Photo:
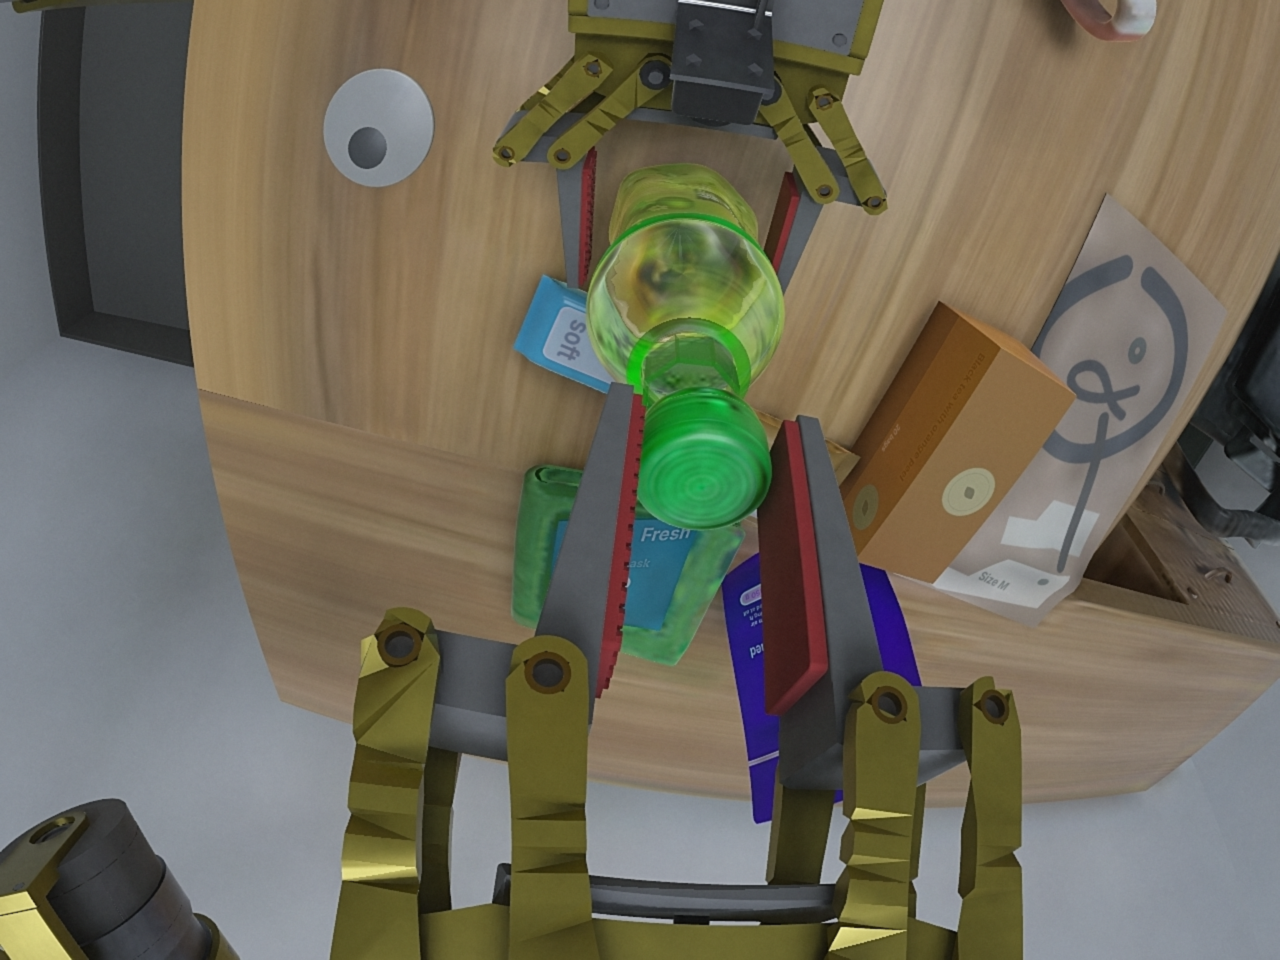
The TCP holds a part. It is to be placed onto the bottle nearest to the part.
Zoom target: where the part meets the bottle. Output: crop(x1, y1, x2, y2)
crop(610, 320, 820, 530)
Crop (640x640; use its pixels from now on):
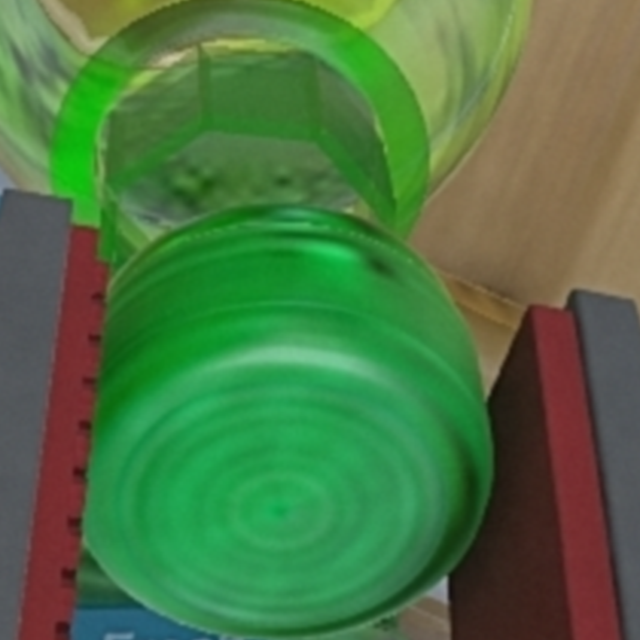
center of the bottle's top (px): (244, 250)
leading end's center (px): (275, 356)
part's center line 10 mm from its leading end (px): (278, 442)
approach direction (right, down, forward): [0.04, -0.60, 0.80]
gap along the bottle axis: 10 mm
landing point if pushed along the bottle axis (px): (270, 289)

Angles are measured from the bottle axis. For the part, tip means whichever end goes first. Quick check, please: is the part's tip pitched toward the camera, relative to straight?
Yes

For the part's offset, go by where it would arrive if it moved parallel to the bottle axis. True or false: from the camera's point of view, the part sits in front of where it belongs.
False

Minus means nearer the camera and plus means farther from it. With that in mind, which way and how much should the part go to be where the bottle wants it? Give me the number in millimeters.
-4 mm

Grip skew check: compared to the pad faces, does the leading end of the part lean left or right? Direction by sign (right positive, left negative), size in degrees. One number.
0
